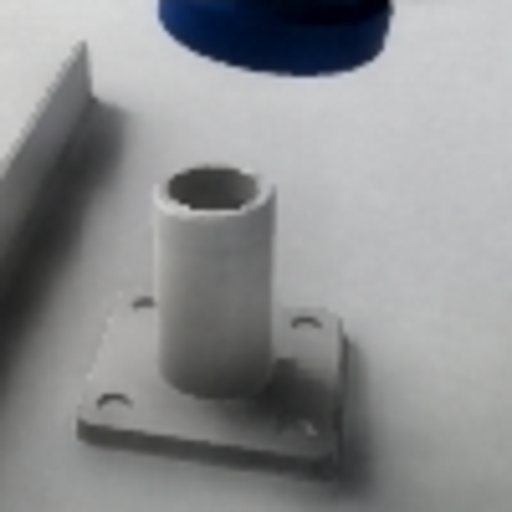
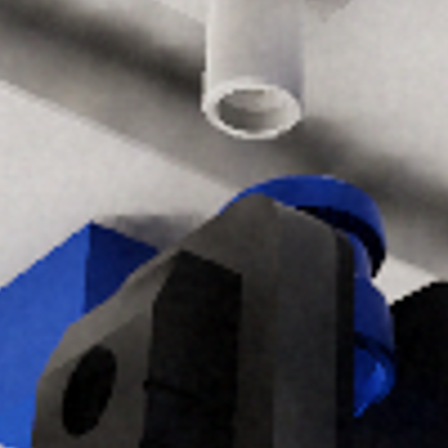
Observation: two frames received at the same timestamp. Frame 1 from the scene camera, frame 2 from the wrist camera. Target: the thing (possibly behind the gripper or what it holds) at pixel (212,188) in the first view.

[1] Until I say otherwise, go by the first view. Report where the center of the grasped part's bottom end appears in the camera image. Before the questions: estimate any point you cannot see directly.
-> (267, 31)
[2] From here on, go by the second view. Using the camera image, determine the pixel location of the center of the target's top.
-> (253, 111)
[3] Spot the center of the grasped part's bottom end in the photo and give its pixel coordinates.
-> (296, 228)
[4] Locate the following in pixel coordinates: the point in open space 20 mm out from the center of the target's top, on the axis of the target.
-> (246, 322)
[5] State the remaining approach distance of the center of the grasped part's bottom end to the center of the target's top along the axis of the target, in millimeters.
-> 12.5 mm
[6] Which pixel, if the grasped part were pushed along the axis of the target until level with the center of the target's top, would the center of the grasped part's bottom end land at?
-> (298, 99)
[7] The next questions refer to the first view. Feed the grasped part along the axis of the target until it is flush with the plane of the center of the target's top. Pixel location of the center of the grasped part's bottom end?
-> (265, 205)
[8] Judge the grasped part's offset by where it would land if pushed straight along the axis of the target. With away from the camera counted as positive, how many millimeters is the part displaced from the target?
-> -2.2 mm
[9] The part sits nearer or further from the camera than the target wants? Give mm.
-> Nearer, 2.2 mm.
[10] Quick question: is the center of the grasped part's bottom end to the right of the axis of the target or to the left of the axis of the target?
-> Right
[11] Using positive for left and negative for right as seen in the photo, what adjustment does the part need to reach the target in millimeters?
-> +3.4 mm
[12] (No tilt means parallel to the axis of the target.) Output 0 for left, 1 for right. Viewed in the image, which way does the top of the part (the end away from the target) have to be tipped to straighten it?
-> 0
